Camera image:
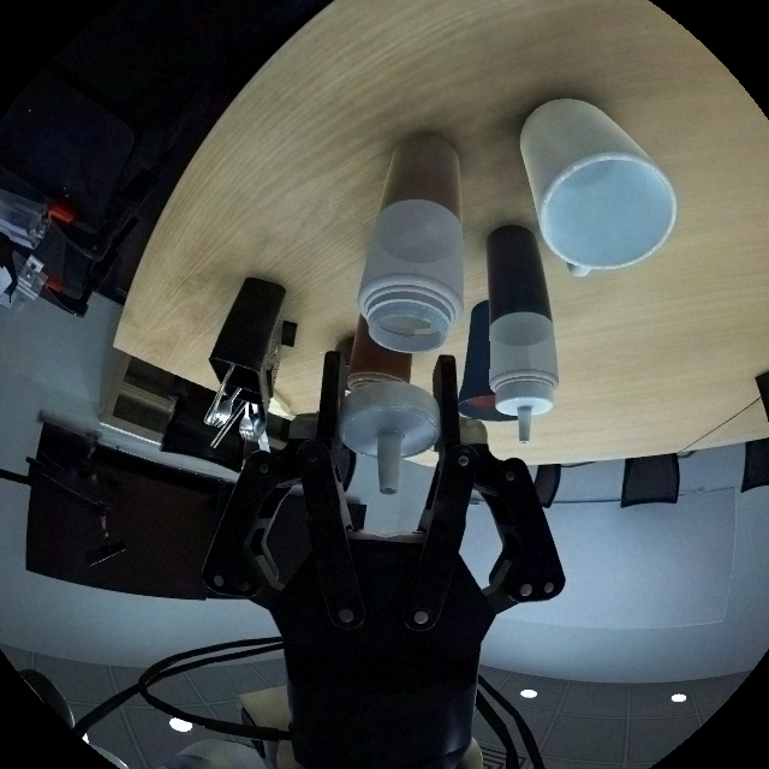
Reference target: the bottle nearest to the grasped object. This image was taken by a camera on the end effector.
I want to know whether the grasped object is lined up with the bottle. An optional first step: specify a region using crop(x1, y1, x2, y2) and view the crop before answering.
crop(250, 290, 520, 560)
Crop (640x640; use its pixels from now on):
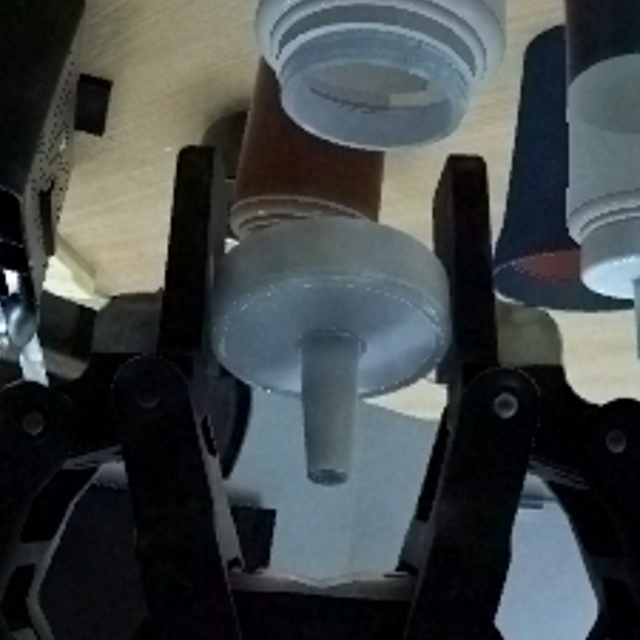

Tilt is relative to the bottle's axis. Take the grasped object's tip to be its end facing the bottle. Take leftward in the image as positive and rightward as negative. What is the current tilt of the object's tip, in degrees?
6°

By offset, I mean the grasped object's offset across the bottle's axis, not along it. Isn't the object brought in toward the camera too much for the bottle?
No

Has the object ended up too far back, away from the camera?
Yes

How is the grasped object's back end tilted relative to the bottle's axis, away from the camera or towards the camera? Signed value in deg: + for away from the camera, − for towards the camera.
-21

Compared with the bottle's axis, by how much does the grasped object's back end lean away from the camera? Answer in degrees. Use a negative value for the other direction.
-21

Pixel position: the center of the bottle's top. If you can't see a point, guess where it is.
(371, 109)

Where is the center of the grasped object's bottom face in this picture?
(330, 294)

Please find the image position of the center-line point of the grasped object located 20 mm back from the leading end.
(329, 398)

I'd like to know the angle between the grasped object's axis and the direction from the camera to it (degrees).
54

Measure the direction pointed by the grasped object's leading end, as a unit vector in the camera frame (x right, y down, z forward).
[0.01, -0.75, 0.66]

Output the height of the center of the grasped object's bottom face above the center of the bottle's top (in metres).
0.0351

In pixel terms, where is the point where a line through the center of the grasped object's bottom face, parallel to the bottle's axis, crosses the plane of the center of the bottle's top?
(353, 113)

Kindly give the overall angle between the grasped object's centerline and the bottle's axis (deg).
21
